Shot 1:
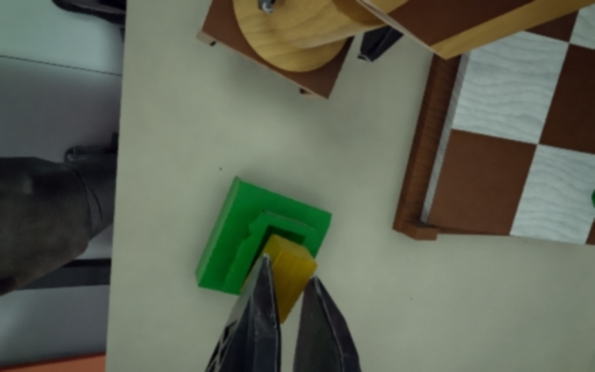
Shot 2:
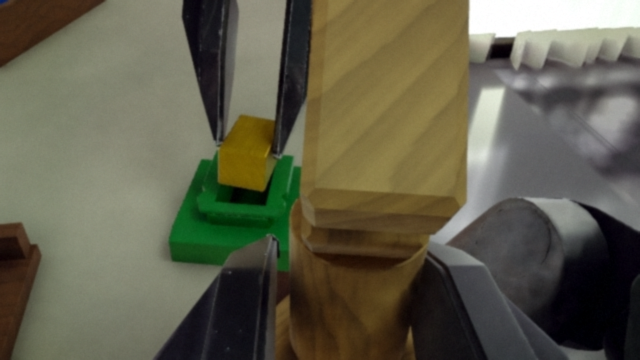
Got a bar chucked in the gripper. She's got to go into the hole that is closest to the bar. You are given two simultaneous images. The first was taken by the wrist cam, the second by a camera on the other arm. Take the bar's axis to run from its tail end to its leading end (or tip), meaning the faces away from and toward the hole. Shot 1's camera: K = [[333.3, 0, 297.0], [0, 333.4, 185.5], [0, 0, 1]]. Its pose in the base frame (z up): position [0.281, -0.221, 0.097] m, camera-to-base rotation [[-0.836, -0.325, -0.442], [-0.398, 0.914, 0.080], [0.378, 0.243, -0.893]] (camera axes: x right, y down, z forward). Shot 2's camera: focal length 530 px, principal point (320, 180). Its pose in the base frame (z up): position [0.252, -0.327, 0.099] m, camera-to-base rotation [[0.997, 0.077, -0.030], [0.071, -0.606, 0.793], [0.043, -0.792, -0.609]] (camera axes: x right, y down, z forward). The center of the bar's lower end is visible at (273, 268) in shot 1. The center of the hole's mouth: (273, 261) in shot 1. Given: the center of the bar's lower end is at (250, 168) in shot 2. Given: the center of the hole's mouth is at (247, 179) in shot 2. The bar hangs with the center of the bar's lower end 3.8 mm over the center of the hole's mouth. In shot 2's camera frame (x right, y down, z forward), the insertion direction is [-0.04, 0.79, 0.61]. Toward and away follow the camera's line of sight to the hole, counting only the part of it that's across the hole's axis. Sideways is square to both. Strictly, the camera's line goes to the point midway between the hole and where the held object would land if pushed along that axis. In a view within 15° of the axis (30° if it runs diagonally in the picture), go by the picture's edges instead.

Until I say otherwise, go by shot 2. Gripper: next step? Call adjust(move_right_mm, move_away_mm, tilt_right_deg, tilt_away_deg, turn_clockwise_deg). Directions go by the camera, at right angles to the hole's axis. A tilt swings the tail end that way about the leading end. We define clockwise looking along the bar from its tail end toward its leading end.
adjust(-1.3, -1.2, -5, -3, -5)
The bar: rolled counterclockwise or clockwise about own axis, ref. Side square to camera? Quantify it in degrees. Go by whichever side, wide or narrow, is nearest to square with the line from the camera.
clockwise, 13.3 degrees
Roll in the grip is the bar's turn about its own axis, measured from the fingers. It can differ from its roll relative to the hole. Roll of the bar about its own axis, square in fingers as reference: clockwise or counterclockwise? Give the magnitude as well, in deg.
clockwise, 7.7 degrees
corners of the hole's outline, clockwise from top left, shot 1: (268, 223), (306, 235), (279, 296), (240, 288)
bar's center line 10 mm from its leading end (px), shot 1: (279, 282)
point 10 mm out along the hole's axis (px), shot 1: (282, 273)
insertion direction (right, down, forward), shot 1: [-0.38, -0.24, 0.89]
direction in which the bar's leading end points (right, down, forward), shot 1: [-0.29, -0.28, 0.91]
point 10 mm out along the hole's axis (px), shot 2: (246, 156)
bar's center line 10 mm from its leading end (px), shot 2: (251, 144)
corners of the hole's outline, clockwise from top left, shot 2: (230, 155), (277, 158), (266, 206), (213, 202)
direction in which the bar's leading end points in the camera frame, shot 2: [-0.12, 0.82, 0.55]
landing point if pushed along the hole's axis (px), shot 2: (251, 177)
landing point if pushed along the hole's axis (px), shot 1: (270, 264)
